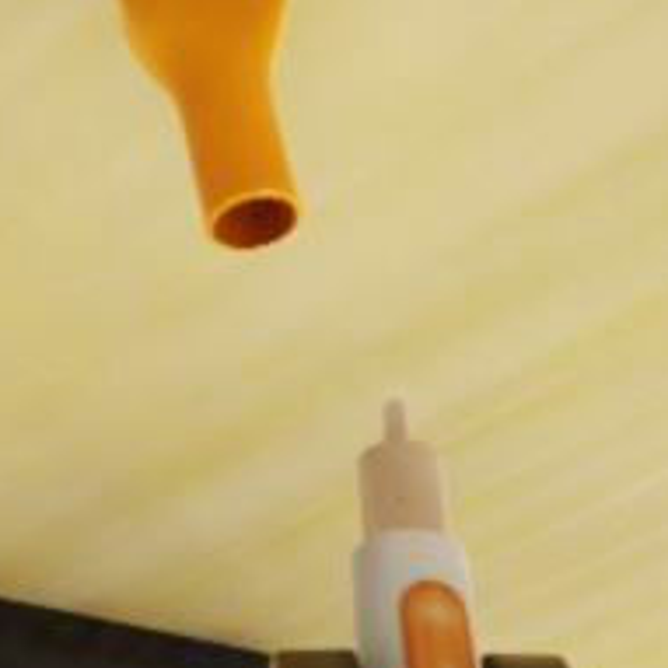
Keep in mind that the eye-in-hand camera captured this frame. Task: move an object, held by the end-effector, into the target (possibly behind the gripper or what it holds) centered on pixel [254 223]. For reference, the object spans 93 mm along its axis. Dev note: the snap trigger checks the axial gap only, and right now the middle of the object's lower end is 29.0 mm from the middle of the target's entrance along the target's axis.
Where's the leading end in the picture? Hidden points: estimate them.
(392, 400)

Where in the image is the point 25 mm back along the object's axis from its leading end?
(413, 630)

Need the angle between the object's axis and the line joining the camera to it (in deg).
52°

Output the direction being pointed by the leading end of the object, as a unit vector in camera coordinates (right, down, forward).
[0.04, -0.82, 0.57]

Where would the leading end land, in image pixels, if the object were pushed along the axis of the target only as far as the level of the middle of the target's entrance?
(327, 156)

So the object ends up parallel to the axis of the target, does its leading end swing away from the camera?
No

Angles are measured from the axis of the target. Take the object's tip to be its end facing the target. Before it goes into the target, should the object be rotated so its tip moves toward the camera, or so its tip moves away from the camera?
It should be rotated so its tip moves toward the camera.

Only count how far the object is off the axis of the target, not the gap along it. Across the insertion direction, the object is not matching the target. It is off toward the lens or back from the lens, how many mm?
Toward the lens, 7.9 mm.

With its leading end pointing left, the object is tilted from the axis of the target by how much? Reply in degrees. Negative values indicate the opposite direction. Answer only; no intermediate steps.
-8

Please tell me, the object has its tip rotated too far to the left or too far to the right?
Too far to the right.

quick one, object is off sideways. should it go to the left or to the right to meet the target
to the left

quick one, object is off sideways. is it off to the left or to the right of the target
to the right
